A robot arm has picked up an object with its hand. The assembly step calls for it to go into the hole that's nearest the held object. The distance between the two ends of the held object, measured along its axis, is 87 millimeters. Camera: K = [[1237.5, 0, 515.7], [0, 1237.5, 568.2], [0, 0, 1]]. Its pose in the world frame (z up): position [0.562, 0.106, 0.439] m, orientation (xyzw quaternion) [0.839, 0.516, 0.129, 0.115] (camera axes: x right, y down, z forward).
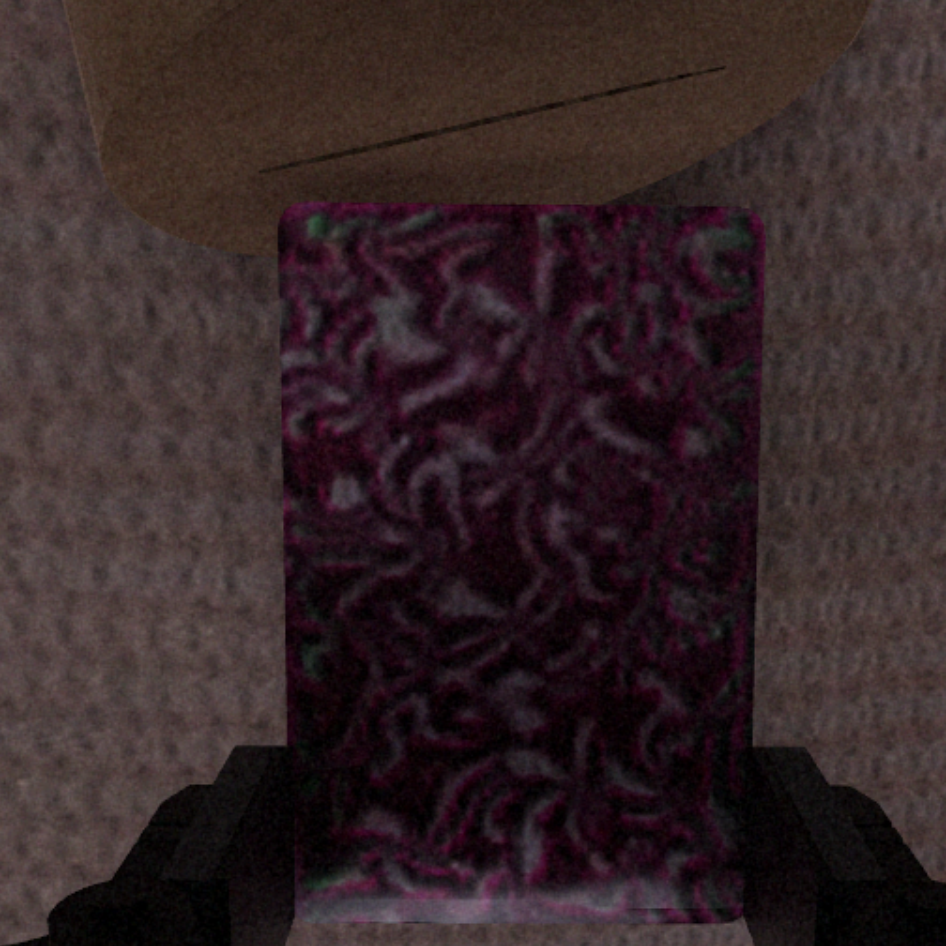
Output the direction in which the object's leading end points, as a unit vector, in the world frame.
[-0.87, 0.45, -0.22]

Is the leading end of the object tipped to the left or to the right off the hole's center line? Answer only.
right

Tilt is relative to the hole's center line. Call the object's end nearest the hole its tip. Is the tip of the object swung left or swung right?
It's swung right.

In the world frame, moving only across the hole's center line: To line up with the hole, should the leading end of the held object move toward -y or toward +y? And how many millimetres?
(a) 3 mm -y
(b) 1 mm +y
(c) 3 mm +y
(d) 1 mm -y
d

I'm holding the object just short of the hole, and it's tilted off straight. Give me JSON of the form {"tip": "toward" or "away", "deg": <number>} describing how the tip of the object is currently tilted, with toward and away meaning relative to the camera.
{"tip": "toward", "deg": 7}

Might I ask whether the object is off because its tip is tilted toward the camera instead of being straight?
Yes

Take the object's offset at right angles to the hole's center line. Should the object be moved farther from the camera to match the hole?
Yes

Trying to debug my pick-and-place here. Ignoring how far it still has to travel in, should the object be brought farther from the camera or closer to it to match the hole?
Farther

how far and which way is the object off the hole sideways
1 mm right

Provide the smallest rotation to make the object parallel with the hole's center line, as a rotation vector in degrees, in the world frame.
[-7, -7, 13]
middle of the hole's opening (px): (494, 119)
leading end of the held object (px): (523, 204)
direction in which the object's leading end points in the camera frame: [0.01, -0.99, -0.11]
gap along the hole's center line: 12 mm
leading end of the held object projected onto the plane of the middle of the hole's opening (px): (498, 103)
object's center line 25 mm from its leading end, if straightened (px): (574, 411)
